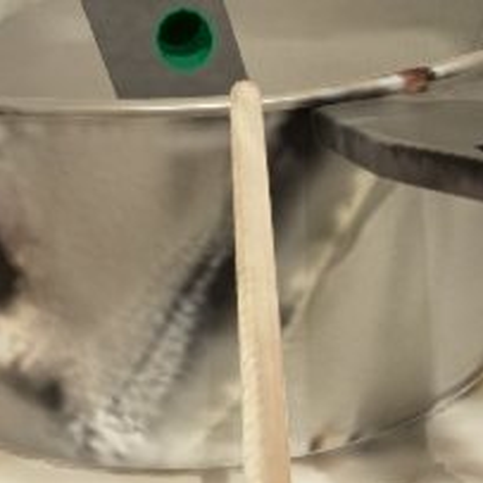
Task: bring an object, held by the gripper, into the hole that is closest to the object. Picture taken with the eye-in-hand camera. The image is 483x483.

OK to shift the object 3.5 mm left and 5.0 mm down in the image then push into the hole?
Not yet. Swing the object's tail end 8° right and 4° up in the image, pivoting on its leading end. Then make that move, and push it straight in.
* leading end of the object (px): [245, 94]
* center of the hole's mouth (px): [184, 39]
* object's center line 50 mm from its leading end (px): [251, 223]
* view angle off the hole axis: 15°
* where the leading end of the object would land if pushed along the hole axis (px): [201, 11]
